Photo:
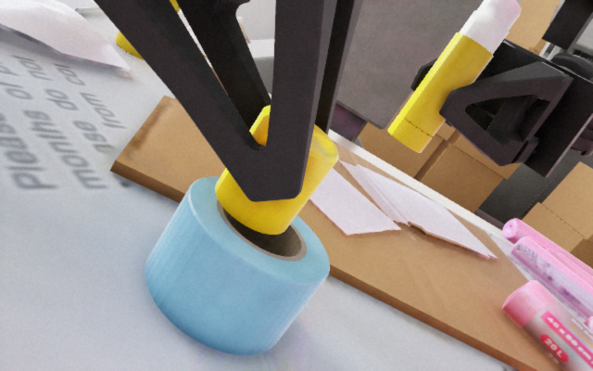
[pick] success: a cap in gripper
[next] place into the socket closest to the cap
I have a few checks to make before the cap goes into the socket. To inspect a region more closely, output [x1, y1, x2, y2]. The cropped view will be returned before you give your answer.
[160, 140, 350, 330]
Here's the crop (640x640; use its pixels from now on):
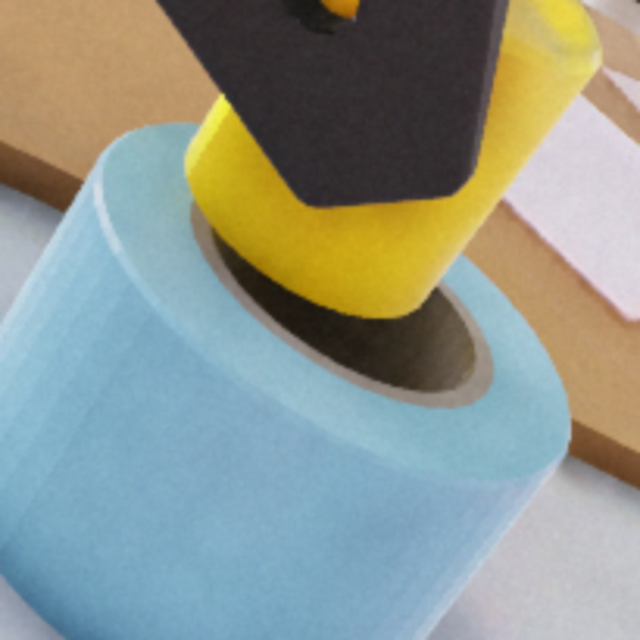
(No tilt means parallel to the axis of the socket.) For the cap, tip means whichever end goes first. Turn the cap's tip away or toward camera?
toward
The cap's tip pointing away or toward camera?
away
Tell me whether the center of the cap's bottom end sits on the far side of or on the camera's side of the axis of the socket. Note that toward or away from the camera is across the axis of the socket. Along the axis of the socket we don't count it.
far side
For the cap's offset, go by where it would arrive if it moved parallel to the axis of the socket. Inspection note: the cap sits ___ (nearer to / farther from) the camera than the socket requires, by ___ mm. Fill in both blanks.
Farther from, 2.6 mm
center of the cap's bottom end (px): (311, 217)
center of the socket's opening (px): (346, 286)
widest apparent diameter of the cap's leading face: 281 px
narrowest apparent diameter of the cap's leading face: 134 px
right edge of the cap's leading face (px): (426, 297)
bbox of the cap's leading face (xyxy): [185, 125, 430, 318]
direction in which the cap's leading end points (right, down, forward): [-0.54, 0.74, 0.39]
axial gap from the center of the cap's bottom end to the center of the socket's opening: 2.6 mm
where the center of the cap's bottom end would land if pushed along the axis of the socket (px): (297, 239)
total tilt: 5.4°
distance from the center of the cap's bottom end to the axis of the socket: 6.7 mm
